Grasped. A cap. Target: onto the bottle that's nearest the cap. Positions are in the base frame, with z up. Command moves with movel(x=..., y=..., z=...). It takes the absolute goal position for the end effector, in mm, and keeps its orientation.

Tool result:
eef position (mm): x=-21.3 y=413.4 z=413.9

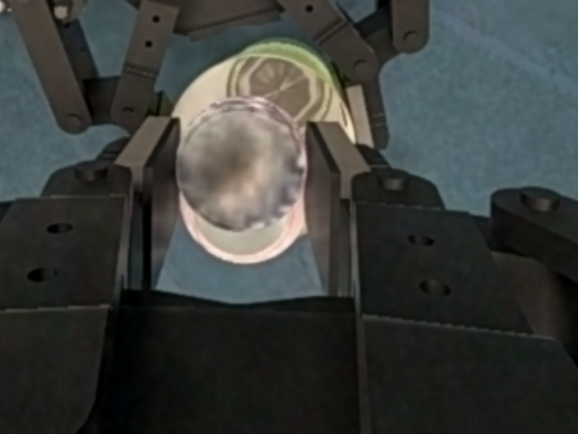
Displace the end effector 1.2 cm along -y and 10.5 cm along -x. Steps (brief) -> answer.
Now at x=-21.3 y=413.4 z=413.9
Move by x=-105.0 y=-12.0 z=0.0
x: -21.3 - 105.0 = -126.3
y: 413.4 - 12.0 = 401.4
z: 413.9 + 0.0 = 413.9
Final answer: movel(x=-126.3, y=401.4, z=413.9)
